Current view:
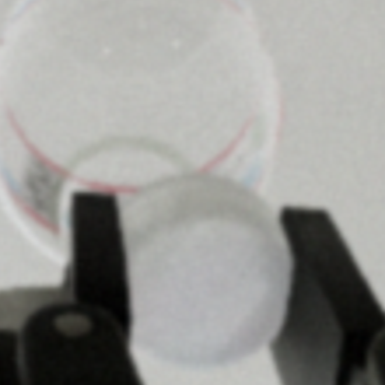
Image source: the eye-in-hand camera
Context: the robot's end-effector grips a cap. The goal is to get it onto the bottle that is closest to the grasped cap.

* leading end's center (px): x=192, y=256
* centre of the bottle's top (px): x=127, y=238
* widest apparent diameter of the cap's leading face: 186 px
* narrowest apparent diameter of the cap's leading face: 165 px
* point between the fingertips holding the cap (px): x=189, y=257
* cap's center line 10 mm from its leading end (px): x=199, y=287
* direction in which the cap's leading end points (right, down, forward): [0.03, -0.34, 0.94]
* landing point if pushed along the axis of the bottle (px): x=188, y=224
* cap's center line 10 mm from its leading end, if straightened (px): x=195, y=288
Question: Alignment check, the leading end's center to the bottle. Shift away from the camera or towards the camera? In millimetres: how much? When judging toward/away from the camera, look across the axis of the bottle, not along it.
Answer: away, 2.1 mm
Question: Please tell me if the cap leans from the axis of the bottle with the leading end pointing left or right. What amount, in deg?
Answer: left, 3.4°
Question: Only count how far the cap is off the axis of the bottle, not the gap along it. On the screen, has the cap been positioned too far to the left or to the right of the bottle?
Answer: It has been positioned too far to the right.
